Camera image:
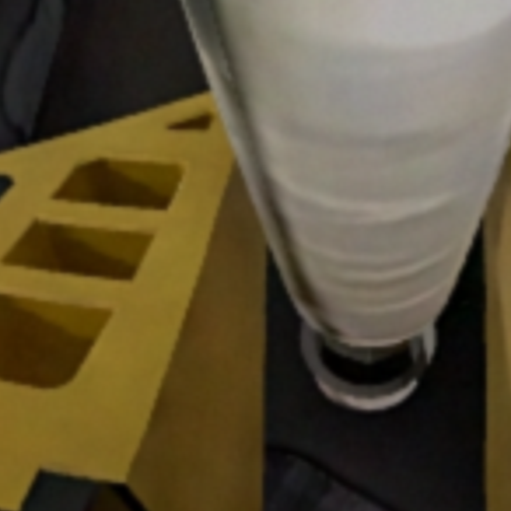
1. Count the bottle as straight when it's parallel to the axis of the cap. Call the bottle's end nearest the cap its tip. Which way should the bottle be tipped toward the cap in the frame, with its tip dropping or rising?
rising
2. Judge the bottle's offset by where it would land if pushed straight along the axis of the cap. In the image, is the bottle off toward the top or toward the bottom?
Top
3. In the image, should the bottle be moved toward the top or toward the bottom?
Bottom
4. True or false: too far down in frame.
False
